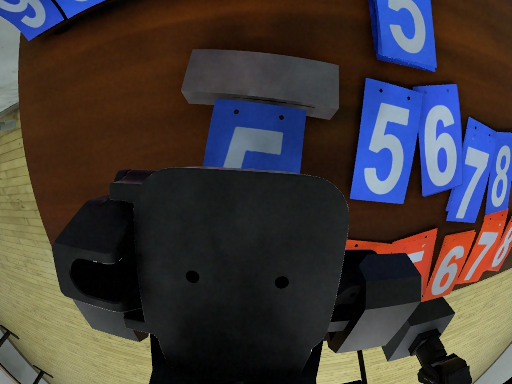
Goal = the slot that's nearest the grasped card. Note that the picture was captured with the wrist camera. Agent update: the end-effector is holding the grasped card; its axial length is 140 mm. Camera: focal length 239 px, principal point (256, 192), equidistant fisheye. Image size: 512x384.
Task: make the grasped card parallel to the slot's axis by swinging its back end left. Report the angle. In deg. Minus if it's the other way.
1
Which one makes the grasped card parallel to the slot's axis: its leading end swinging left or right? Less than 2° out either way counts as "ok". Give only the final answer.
ok
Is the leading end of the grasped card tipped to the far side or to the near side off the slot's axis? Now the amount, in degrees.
Far side, 1°
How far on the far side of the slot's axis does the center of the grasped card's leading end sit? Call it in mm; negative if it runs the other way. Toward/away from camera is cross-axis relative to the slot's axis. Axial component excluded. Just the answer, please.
-3
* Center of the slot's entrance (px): (270, 100)
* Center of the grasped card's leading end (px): (260, 102)
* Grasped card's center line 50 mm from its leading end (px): (253, 158)
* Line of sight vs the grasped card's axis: 63°
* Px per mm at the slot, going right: 1.2
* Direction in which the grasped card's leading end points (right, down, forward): [0.11, -0.99, 0.09]
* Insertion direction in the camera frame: [0.12, -0.99, 0.08]
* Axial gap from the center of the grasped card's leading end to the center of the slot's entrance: 4 mm
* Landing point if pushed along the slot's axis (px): (261, 98)
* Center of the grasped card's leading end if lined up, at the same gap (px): (269, 104)
